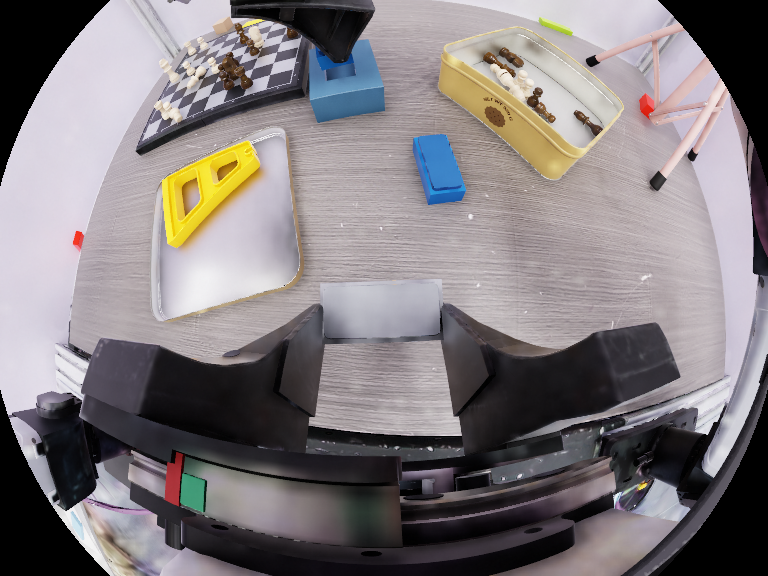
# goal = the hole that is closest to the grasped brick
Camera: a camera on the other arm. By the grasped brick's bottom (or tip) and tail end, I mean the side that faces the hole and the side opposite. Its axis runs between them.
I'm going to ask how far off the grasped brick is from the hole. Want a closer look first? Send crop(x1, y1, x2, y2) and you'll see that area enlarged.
crop(280, 30, 380, 130)
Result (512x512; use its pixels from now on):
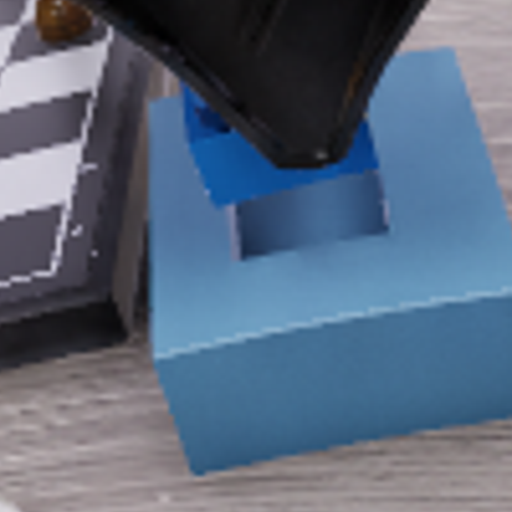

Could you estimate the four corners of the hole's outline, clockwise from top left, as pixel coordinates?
(221, 119), (362, 92), (392, 232), (231, 262)

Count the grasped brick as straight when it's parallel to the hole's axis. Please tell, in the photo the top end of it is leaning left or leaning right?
left

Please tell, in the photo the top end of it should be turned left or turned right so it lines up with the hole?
right

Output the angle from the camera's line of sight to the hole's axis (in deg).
58.0

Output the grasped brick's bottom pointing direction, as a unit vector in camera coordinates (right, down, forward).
[0.07, -0.02, 1.00]

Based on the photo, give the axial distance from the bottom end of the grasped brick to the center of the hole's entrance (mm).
29.2

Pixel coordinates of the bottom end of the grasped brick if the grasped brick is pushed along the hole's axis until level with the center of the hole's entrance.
(301, 198)

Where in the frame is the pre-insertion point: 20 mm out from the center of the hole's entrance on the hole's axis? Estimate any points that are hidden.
(286, 99)

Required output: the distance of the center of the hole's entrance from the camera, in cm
34.3 cm

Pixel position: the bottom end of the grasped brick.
(279, 93)

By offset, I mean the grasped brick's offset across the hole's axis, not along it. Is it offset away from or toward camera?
Toward

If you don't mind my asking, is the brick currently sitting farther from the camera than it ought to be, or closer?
closer

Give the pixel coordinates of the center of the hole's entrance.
(300, 169)

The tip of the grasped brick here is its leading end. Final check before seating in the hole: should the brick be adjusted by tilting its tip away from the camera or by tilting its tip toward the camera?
It should be adjusted by tilting its tip 10.0° toward the camera.

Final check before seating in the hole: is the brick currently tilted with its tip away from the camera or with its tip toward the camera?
It is tilted with its tip 10.0° away from the camera.
